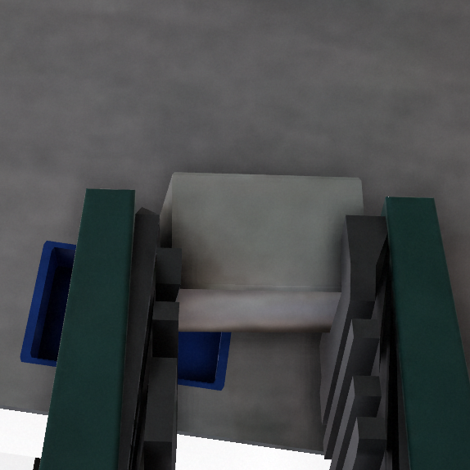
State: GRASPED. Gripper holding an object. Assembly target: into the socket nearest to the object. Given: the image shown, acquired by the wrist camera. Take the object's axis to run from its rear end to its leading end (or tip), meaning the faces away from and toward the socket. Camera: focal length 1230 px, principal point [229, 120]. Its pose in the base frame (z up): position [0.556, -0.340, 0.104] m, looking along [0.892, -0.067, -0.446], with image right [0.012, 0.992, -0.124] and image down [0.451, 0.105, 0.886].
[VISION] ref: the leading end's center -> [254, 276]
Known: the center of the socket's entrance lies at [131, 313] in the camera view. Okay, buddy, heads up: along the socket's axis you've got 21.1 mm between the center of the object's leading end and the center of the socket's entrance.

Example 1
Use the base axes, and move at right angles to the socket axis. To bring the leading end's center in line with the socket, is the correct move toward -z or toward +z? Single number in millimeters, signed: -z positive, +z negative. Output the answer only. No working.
+1
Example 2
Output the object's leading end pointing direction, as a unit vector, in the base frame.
[0.99, -0.07, 0.07]
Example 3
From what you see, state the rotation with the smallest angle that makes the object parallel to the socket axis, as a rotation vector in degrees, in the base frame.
[0, 4, 0]
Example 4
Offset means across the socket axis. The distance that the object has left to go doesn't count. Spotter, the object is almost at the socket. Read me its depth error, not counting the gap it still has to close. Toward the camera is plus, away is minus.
+2 mm
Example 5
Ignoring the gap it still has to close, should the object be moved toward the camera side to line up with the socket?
No
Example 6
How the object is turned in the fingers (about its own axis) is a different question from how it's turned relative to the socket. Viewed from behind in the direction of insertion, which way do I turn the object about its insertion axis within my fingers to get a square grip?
Clockwise
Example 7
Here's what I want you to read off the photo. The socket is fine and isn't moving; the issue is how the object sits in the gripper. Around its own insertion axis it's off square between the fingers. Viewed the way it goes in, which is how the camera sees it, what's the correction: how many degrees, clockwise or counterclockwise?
2 degrees clockwise
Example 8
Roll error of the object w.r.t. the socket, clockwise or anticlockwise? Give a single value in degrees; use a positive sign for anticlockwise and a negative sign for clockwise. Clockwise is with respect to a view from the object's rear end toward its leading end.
+8
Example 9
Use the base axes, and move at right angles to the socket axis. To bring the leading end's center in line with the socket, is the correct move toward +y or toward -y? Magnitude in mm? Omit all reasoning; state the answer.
-y, 12 mm
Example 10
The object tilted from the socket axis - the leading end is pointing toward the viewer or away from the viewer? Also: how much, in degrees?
Toward, 4°
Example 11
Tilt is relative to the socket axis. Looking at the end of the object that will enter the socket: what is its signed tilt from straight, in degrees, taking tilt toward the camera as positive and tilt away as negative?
4°
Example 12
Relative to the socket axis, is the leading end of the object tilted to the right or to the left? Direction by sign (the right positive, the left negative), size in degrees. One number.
0
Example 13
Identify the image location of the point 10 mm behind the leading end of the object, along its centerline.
[264, 230]
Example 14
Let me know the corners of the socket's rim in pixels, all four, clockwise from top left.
[52, 246], [230, 272], [215, 383], [29, 357]
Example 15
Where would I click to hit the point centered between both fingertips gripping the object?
[252, 278]
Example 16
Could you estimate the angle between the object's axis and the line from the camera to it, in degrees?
24°
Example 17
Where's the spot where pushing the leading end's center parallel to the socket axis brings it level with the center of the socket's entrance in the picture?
[239, 341]
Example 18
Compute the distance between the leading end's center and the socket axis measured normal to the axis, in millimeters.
12 mm
